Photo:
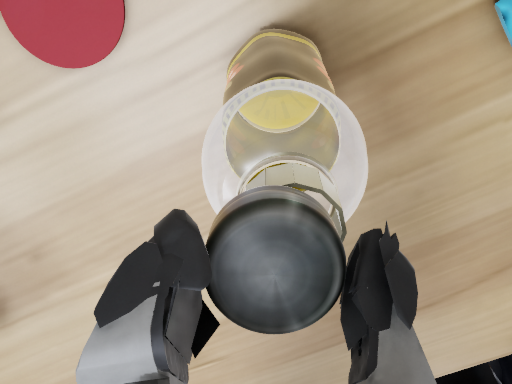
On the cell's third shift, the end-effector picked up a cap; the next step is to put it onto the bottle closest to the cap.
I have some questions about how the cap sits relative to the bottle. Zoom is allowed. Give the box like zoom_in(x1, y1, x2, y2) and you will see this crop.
zoom_in(190, 110, 430, 350)
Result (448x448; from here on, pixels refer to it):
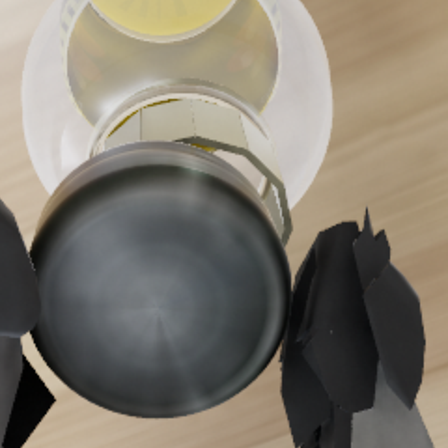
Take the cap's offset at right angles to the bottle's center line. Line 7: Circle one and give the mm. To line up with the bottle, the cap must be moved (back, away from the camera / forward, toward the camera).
Forward, toward the camera, 1.7 mm
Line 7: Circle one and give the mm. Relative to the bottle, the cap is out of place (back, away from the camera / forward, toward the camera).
Back, away from the camera, 1.7 mm
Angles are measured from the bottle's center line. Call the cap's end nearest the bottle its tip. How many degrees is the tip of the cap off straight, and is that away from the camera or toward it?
12°, away from the camera
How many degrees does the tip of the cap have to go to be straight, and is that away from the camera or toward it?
12°, toward the camera
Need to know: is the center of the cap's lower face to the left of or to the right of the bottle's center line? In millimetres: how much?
left, 6.4 mm
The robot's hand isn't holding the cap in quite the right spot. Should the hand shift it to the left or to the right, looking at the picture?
It should shift it to the right.
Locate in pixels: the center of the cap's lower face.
(154, 257)
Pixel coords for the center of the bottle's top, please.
(190, 227)
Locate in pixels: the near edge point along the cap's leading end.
(146, 139)
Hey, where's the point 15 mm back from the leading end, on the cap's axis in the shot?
(157, 294)
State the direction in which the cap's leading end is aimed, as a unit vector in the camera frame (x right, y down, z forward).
[0.01, -0.26, 0.97]
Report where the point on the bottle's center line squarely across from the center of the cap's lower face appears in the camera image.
(192, 246)
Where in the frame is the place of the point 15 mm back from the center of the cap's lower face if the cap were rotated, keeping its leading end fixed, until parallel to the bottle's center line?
(156, 312)
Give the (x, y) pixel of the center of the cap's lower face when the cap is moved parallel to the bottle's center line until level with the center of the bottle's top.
(154, 237)
